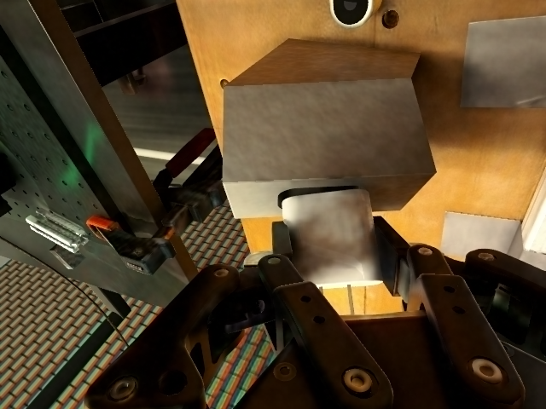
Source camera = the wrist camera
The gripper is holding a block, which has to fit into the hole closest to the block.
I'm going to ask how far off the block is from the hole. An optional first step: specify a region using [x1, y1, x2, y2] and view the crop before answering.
[220, 110, 440, 330]
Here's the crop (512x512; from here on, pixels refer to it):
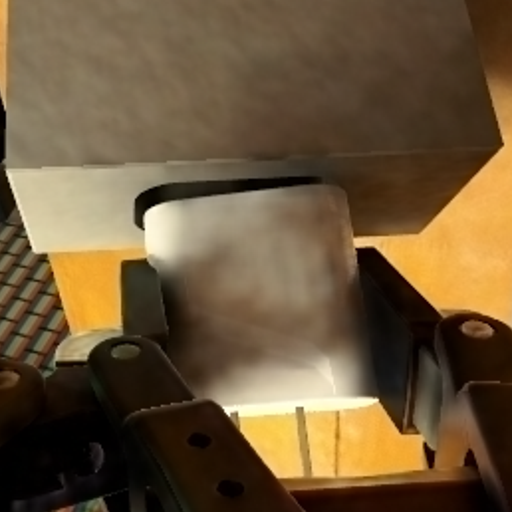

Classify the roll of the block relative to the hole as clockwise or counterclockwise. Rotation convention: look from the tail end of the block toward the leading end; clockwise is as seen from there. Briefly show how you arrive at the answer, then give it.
Across its leading end, its midline runs from x=147, y=223 to x=343, y=201
Matched to the hole, that would run from x=146, y=218 to x=340, y=207
So it's rolled about 10° counterclockwise
So: Counterclockwise

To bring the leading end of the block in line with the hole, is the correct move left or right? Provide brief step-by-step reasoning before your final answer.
Leading end at x=243, y=213, hole at x=233, y=207
Gap along the axis ≈ 1.5 mm
Pushed straight in, it lands at x=243, y=206
Its miss has a component of 9.6 px right
Scale that way ≈ 4.67 px/mm
Offset = 9.6 / 4.67 = 2.1 mm
So: Left

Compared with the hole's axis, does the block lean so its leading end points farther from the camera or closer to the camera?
Closer

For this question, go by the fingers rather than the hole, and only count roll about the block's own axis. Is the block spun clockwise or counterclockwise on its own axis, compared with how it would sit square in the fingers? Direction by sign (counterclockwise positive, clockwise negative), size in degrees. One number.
11

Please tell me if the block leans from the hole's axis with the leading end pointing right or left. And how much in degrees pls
0°

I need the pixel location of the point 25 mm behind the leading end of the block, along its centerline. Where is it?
x=257, y=327

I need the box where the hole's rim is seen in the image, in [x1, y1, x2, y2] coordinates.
[133, 176, 339, 234]

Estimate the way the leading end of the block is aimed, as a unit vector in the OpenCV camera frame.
[-0.06, -0.95, 0.32]

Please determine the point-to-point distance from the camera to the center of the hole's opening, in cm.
16.7 cm

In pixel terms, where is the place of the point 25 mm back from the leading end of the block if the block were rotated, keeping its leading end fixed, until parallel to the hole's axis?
x=257, y=326

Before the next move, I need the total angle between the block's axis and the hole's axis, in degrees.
4
